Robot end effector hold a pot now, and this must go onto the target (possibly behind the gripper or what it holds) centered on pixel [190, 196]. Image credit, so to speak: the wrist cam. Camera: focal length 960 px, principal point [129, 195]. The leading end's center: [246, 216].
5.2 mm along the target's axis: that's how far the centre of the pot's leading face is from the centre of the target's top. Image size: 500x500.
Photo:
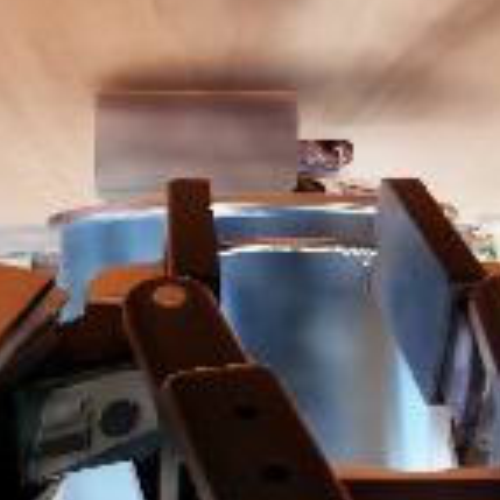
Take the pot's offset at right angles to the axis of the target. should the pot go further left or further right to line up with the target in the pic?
further left
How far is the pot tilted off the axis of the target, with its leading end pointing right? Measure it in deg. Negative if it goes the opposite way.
-1
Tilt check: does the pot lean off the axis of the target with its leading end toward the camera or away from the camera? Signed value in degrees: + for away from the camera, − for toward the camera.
0
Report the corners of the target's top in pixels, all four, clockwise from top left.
[92, 189], [298, 190], [276, 203], [95, 202]
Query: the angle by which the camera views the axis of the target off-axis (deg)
84 degrees
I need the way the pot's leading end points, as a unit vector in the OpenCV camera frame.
[-0.01, -0.99, 0.12]
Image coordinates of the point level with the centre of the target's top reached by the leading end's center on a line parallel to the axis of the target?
[246, 195]
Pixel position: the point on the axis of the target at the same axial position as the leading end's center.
[190, 217]
